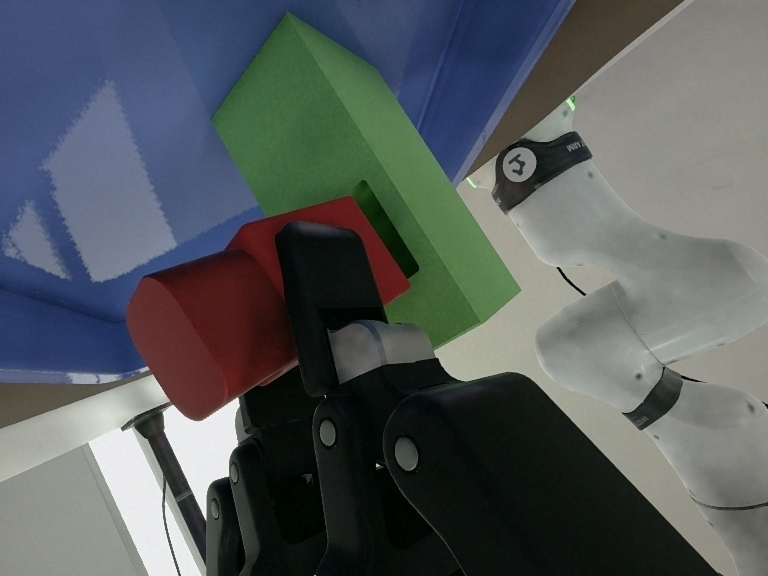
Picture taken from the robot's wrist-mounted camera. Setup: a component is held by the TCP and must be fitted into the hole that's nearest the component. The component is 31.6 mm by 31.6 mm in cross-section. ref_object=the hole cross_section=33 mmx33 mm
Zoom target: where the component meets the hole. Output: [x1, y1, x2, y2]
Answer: [190, 10, 630, 450]
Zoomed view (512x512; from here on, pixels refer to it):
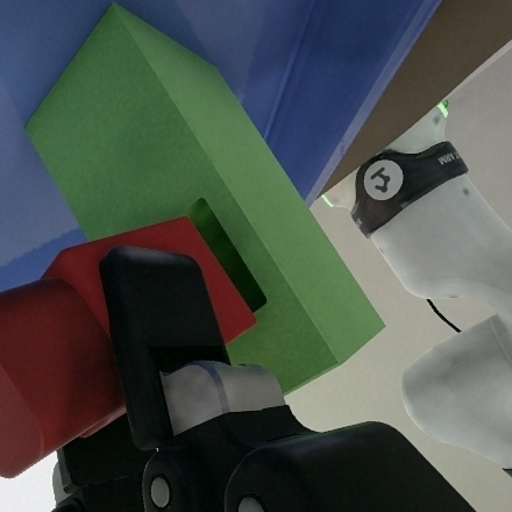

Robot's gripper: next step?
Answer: Tilt the component's back end 10 degrees toward the top of the picture and 8 degrees to the near side, pivoting on its leading end. Shift the component 4 mm toward the top of the picture and 1 mm to the far side. Then push it straight in.

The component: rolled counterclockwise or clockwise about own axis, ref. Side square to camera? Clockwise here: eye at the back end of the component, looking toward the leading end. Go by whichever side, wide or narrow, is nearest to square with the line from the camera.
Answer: counterclockwise
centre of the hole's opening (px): (191, 282)
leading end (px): (185, 298)
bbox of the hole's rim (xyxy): [125, 195, 268, 362]
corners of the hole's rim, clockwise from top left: (125, 266), (202, 195), (268, 301), (181, 362)
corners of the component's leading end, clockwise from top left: (186, 213), (259, 322), (184, 371), (123, 278)
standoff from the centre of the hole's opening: 6 mm
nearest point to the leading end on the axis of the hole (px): (180, 284)
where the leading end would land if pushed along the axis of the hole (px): (196, 296)
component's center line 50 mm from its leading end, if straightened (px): (23, 330)
